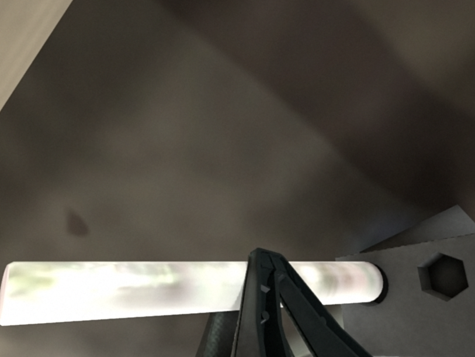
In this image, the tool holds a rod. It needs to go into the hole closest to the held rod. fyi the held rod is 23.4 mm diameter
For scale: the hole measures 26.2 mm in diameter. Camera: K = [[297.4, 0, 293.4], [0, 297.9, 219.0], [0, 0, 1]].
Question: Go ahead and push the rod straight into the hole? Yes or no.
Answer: No. Tilt the rod's rear end 3° towards the camera, pivoting on its leading end. Move the rod 2 mm down in the image. Then slide it straight in.
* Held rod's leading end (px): (365, 281)
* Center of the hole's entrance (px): (367, 284)
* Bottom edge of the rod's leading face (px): (366, 301)
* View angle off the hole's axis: 24°
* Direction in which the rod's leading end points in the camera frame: [0.66, 0.14, 0.74]
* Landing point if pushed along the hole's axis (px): (366, 281)
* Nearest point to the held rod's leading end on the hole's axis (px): (365, 284)
